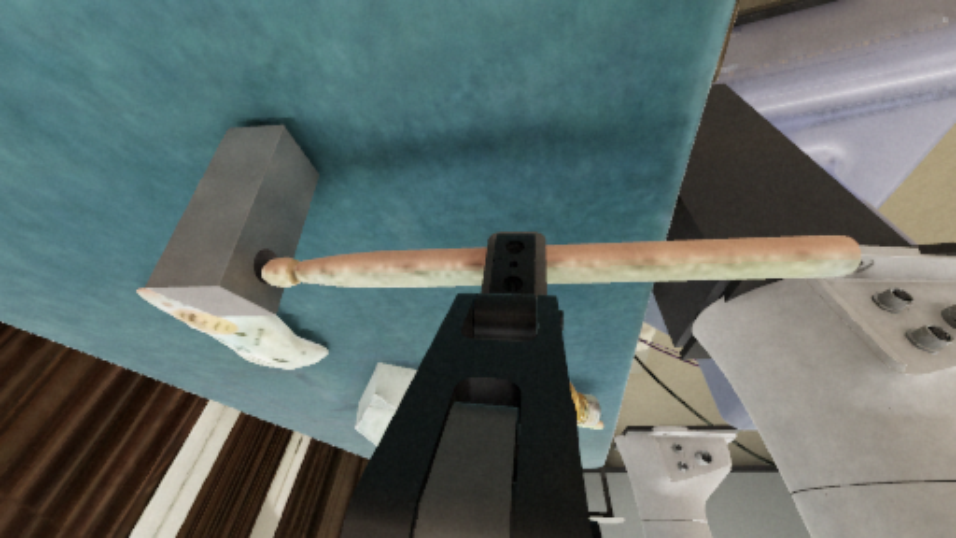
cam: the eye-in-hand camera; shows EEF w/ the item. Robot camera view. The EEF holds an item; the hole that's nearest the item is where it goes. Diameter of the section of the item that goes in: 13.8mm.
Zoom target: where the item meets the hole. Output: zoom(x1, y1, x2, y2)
zoom(170, 180, 360, 370)
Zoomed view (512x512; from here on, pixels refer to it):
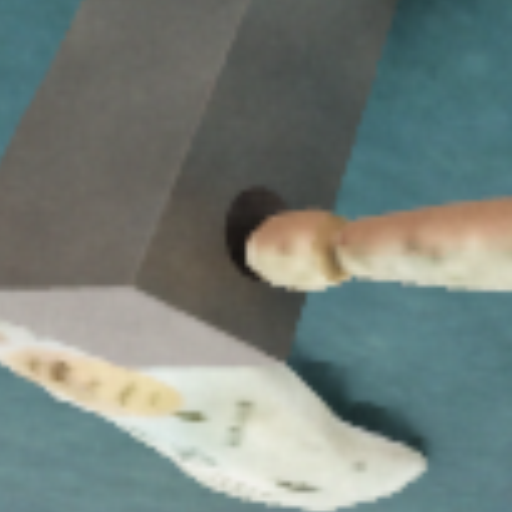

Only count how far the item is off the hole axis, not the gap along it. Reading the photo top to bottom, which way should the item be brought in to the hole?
Toward the top

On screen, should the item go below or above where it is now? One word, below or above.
above

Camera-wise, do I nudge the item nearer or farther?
farther

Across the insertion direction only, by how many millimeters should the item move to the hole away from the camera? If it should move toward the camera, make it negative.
+5 mm

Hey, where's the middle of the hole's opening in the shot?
[261, 233]

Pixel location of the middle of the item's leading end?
[253, 251]

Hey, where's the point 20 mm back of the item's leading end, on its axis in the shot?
[359, 248]

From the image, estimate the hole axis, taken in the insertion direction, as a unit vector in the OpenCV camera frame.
[-1.00, 0.02, 0.07]

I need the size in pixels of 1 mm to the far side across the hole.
4.1

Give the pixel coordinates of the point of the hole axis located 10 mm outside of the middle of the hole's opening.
[314, 232]

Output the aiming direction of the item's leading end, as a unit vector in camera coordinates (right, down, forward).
[-0.99, 0.03, 0.14]

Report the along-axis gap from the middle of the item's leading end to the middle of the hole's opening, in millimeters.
2

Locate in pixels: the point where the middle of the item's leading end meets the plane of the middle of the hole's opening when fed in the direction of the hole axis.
[241, 251]
